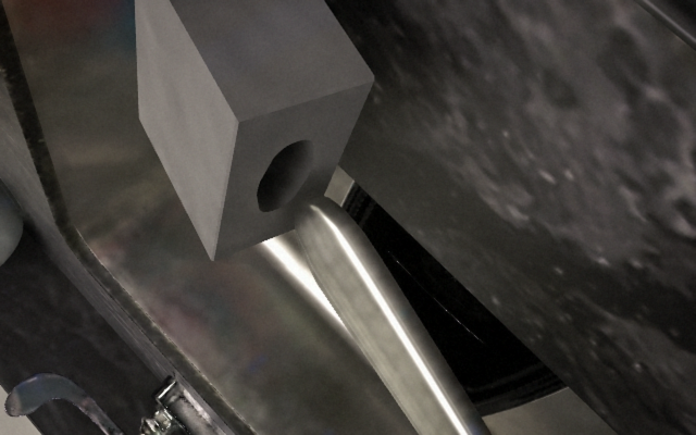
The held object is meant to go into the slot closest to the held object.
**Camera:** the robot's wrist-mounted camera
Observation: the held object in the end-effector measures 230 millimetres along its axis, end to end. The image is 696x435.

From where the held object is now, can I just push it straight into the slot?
No. Swing the held object's tail end 3° left and 2° closer to the camera, pivoting on its leading end. Shift the held object 8.7 mm closer to the camera. Then guide it straight in.
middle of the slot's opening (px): (285, 178)
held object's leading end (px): (301, 201)
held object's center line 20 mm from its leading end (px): (361, 292)
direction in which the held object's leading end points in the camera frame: [-0.54, -0.80, 0.27]
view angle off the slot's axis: 67°
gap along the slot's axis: 1.7 mm
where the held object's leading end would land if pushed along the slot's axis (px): (296, 193)
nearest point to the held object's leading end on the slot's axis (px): (289, 186)
